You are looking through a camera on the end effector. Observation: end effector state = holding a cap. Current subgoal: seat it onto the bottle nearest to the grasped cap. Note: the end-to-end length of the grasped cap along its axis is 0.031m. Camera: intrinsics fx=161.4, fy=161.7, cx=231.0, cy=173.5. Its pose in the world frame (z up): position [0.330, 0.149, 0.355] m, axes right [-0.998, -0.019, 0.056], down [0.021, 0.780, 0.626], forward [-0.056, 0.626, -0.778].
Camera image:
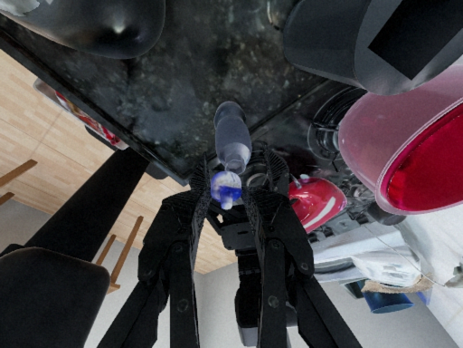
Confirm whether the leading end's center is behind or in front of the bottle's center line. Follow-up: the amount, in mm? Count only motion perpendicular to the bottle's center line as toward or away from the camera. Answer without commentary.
5.1 mm in front

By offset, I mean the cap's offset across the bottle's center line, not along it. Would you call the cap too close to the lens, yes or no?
Yes

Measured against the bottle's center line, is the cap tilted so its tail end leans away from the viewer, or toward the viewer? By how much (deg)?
1 degree toward

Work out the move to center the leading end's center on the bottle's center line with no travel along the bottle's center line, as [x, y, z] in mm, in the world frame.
[-11.4, 4.2, 0.0]

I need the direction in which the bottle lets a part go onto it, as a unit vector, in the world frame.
[0.00, 0.00, -1.00]

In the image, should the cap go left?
No

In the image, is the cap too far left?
Yes

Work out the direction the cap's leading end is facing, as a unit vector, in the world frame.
[-0.02, 0.02, -1.00]

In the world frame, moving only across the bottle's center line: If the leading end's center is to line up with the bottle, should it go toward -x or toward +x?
-x

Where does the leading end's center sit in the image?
(226, 182)

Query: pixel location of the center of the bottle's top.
(235, 167)

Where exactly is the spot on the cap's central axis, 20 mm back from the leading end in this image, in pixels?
(226, 196)

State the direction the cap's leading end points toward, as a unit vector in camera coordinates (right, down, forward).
[-0.04, -0.61, 0.79]

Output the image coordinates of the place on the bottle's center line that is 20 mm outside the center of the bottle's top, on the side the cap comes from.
(236, 179)

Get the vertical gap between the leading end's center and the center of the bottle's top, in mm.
30.1

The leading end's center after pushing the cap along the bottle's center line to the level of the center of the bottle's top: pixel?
(225, 165)

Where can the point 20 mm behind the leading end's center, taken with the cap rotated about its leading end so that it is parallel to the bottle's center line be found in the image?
(226, 197)
